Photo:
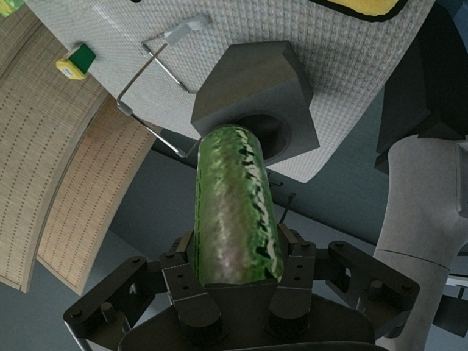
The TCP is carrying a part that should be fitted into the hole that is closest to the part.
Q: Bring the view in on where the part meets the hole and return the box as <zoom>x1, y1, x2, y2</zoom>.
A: <zoom>70, 40, 330, 300</zoom>
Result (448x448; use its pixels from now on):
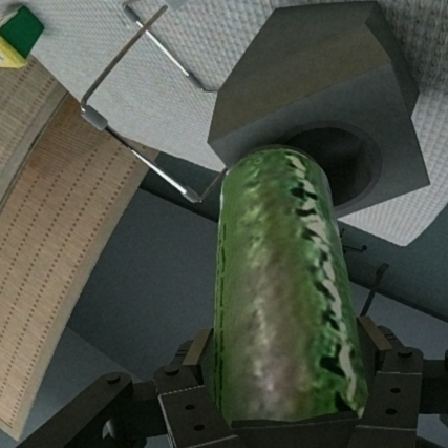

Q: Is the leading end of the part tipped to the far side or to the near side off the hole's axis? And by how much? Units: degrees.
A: near side, 1 degree

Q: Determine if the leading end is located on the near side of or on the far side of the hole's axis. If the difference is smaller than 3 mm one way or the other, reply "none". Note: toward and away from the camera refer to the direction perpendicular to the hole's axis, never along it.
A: none

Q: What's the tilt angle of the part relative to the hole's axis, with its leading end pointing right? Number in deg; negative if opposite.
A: -2

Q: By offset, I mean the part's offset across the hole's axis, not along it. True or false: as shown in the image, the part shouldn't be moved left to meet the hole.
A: True

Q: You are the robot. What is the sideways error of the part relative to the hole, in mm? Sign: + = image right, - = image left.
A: -26.8 mm
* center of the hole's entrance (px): [322, 172]
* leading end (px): [274, 182]
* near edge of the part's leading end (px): [268, 144]
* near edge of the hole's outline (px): [320, 127]
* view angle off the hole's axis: 41 degrees
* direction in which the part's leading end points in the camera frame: [-0.06, -0.77, 0.64]
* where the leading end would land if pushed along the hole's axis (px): [274, 178]
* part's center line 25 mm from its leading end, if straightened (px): [275, 215]
